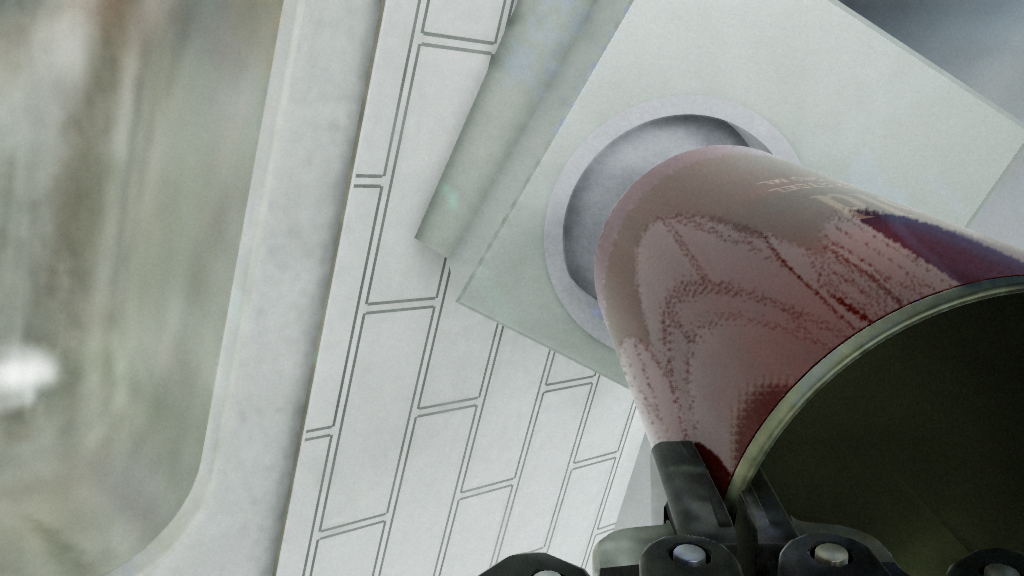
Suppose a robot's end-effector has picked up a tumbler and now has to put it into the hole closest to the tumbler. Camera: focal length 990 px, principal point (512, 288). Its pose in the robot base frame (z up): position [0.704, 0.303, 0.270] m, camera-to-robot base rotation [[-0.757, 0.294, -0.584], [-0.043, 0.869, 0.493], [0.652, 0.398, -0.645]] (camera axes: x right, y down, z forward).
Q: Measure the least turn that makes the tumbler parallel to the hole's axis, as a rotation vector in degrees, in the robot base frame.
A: [1, 1, -1]
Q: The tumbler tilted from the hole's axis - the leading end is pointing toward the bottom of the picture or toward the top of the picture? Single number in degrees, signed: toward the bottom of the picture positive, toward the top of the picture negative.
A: -1
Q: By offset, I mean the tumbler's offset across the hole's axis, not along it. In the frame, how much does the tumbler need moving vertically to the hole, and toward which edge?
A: 2.2 mm, toward the top edge
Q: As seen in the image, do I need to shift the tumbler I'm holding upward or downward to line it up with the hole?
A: upward
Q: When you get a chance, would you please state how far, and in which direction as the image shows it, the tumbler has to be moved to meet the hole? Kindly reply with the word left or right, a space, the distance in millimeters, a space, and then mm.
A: left 2.8 mm
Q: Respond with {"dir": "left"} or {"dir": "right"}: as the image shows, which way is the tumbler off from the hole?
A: {"dir": "right"}
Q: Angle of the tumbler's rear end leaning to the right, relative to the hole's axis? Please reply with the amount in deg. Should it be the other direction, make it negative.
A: 1
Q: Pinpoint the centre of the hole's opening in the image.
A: (679, 233)
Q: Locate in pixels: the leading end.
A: (711, 262)
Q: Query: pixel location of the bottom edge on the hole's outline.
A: (673, 343)
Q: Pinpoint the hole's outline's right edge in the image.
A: (794, 230)
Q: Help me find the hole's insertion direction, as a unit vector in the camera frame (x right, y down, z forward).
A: [-0.10, -0.32, 0.94]
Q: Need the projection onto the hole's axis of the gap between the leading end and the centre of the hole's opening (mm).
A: 24.3 mm
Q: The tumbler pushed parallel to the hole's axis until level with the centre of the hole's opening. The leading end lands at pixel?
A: (688, 239)
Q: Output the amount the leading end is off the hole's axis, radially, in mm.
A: 3.6 mm
